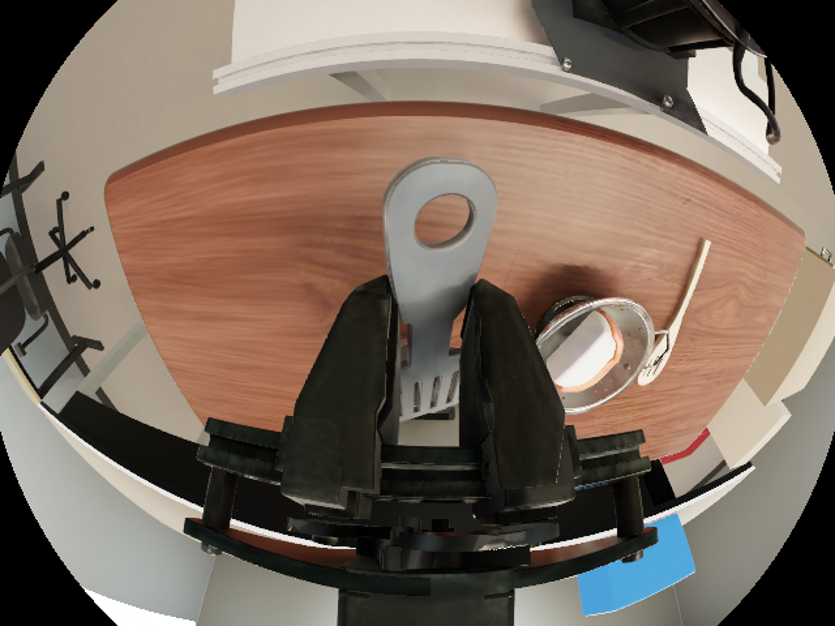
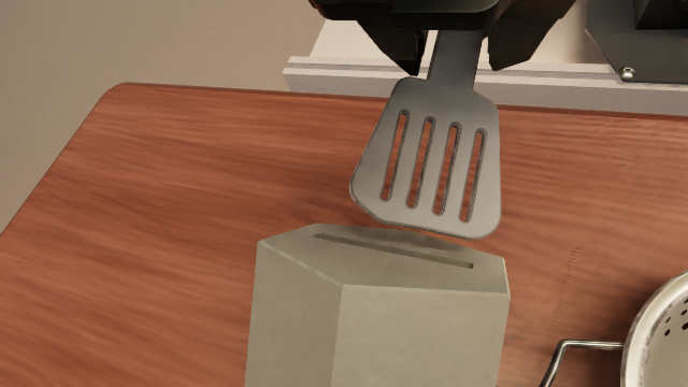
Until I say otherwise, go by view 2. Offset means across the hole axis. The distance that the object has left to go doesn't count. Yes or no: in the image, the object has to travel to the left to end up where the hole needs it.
Yes
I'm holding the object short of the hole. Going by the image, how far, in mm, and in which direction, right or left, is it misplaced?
6.9 mm, right
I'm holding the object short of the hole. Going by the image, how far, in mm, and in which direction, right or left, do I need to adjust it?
6.9 mm, left
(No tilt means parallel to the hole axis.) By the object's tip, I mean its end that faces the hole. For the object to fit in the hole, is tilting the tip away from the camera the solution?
Yes
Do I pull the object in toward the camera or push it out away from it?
Push it out away from the camera, 1.9 mm.
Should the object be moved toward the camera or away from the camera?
away from the camera
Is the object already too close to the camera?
Yes
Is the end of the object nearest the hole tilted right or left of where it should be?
left
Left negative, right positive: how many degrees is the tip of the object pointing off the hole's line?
-5°
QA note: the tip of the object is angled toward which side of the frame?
Left
